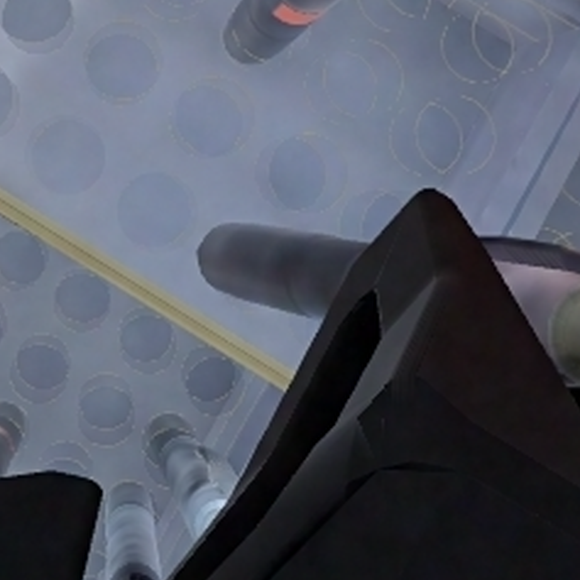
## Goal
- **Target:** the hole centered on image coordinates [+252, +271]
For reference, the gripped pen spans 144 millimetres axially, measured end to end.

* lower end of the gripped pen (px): [207, 252]
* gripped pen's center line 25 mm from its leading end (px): [252, 262]
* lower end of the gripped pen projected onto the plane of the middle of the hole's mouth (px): [206, 252]
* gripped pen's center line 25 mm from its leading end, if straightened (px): [215, 262]
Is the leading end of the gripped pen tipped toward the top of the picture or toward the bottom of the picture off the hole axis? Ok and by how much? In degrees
0°
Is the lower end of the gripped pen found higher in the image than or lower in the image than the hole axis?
higher
